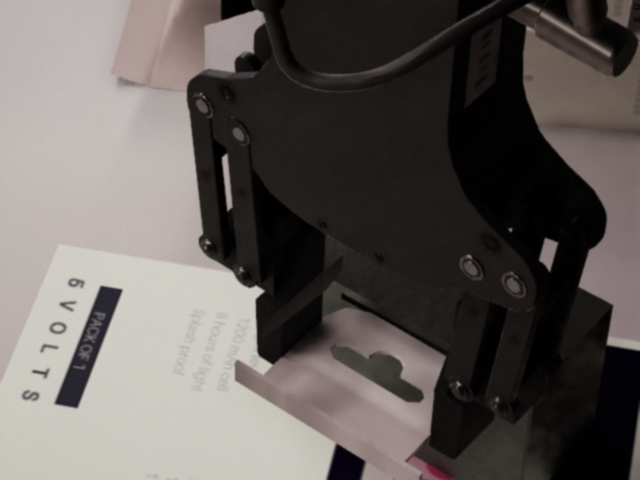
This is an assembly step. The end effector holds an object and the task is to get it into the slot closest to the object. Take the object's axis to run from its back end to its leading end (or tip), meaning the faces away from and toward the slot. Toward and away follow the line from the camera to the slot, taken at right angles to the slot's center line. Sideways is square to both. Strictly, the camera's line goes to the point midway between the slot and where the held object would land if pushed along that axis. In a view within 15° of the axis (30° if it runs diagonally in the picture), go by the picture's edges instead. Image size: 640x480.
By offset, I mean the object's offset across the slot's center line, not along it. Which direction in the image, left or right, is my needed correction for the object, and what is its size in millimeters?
Left, 0.8 mm
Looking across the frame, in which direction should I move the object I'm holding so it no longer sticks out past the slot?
To the left.
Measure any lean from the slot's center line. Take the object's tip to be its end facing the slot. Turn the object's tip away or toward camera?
away
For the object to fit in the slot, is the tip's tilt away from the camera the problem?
No
